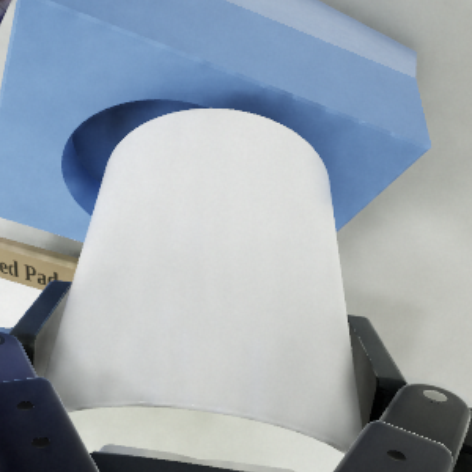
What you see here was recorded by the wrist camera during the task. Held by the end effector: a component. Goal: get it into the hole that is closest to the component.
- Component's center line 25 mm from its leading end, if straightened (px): (209, 260)
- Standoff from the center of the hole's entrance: 10.5 mm
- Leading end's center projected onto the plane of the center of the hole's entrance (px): (216, 165)
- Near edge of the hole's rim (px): (172, 99)
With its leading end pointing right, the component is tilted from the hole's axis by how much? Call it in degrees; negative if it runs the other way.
1
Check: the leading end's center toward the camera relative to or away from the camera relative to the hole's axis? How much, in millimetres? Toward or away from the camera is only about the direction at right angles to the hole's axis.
Toward, 10.2 mm
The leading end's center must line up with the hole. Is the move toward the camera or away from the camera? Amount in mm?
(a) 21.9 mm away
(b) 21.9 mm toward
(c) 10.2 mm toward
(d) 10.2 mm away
d
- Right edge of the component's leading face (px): (325, 203)
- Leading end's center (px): (214, 191)
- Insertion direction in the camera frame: [0.12, -0.80, 0.59]
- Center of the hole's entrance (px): (167, 182)
